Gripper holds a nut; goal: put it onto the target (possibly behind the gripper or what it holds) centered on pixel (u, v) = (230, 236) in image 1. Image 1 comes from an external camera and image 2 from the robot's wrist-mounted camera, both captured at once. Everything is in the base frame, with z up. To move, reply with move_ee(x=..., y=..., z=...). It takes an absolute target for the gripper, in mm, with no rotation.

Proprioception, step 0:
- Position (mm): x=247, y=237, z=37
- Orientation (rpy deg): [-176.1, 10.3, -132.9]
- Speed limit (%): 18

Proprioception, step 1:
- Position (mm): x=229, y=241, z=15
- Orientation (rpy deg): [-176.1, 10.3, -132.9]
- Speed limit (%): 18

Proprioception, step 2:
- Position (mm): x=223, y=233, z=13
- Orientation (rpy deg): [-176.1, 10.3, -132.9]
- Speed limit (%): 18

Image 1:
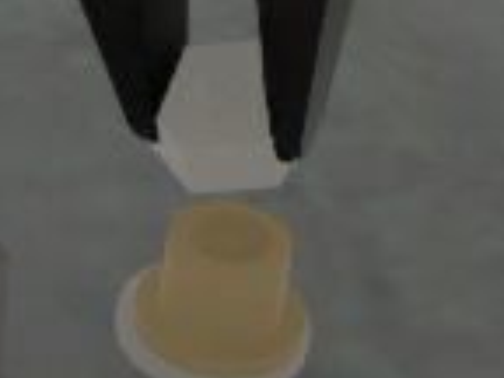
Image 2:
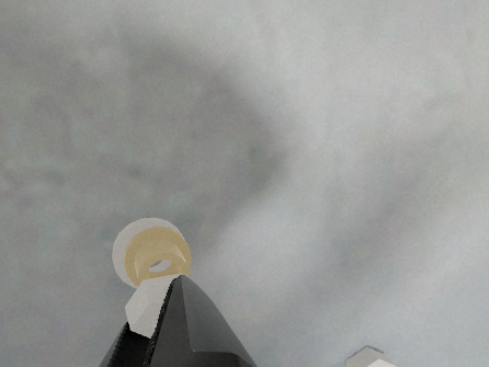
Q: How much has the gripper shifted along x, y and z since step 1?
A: x=-6, y=-8, z=-2
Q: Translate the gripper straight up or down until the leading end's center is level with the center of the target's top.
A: move_ee(x=223, y=233, z=5)
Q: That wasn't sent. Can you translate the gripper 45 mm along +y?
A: move_ee(x=223, y=278, z=13)
